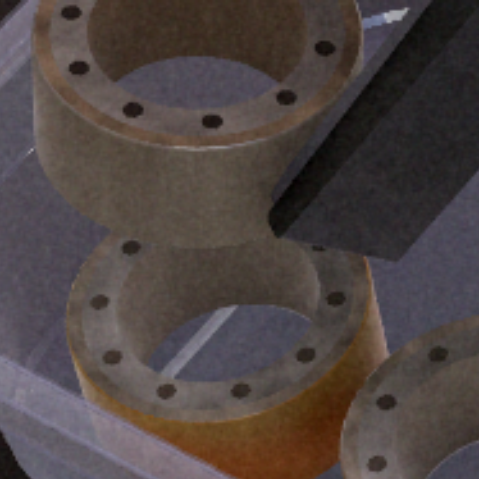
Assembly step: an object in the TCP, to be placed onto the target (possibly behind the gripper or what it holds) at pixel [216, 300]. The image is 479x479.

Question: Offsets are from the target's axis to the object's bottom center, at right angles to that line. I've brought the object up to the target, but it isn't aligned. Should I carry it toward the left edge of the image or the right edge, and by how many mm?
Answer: The left edge, 3.0 mm

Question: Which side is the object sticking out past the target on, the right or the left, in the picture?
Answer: right

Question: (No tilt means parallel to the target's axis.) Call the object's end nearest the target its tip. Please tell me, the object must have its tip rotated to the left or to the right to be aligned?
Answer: To the right.

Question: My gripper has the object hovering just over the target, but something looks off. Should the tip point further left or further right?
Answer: Further right.
